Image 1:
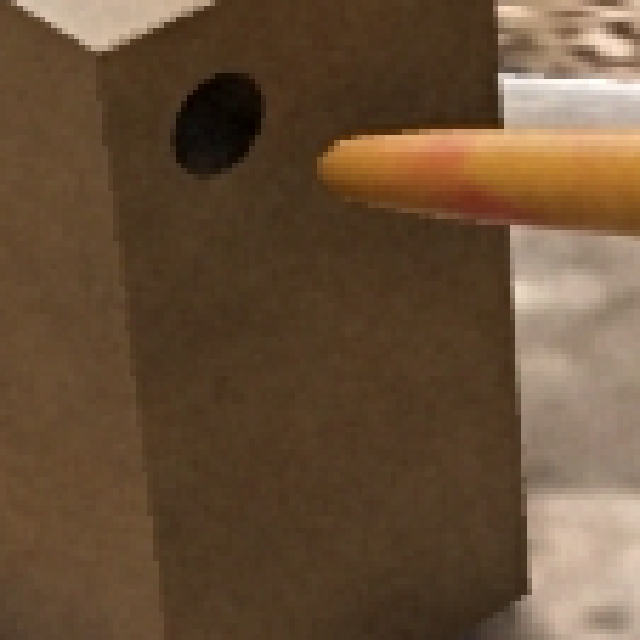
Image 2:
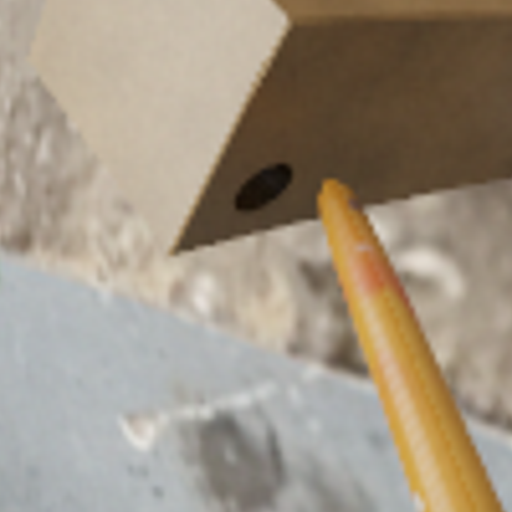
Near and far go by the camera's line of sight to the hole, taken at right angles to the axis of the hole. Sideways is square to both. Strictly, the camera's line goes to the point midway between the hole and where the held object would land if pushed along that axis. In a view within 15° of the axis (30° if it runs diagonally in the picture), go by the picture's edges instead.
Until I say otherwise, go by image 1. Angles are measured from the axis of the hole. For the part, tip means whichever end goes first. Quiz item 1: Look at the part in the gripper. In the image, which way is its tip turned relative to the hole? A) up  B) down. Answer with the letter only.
B
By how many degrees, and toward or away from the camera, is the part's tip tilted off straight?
14 degrees, away from the camera.
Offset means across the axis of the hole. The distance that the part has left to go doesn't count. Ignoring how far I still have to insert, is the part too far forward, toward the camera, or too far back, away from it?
It's too far back.
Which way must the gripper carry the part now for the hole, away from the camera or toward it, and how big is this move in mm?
Toward the camera, 6.6 mm.
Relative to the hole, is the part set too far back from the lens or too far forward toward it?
Too far back from the lens, 6.6 mm.
